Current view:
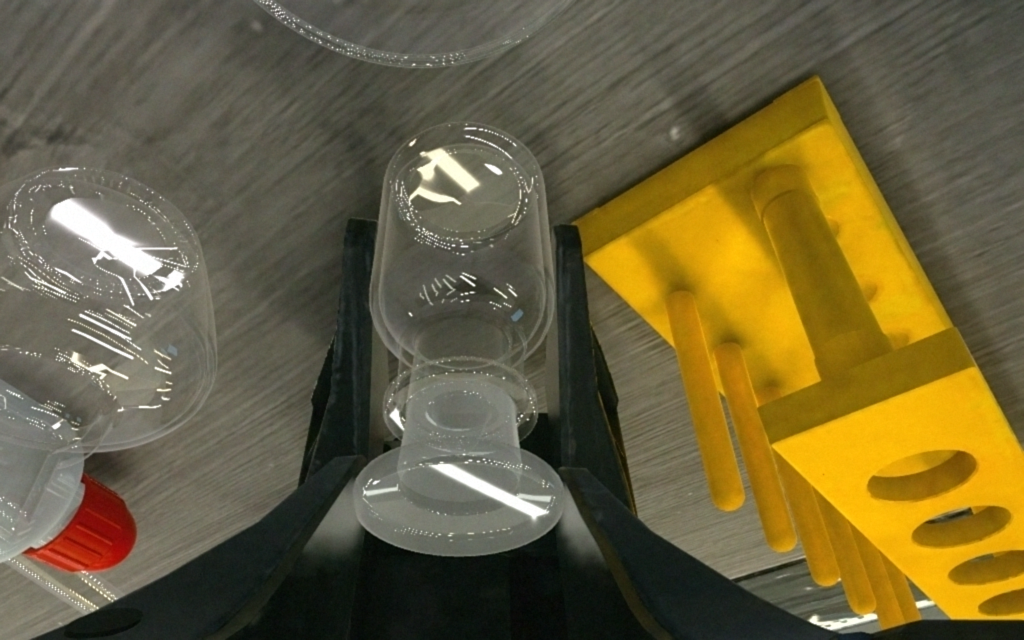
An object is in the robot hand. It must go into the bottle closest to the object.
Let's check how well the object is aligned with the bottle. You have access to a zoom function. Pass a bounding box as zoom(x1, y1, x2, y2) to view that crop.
zoom(310, 300, 610, 600)
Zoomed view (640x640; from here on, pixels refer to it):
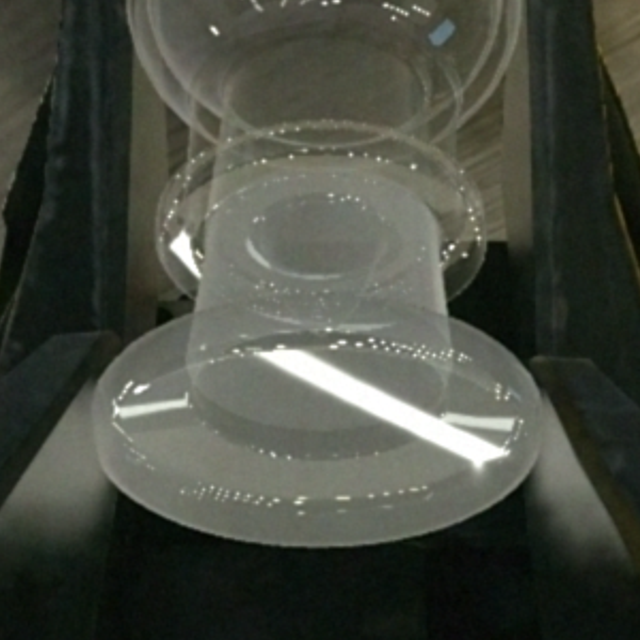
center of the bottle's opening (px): (321, 251)
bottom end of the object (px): (323, 234)
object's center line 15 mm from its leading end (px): (319, 375)
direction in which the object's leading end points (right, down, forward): [-0.02, -0.74, 0.67]
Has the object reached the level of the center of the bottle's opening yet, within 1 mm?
no
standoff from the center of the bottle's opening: 3.8 mm
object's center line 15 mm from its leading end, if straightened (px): (321, 376)
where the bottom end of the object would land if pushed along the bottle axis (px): (324, 202)
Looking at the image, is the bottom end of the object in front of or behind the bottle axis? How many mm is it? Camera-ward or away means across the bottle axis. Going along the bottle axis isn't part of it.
8.4 mm in front
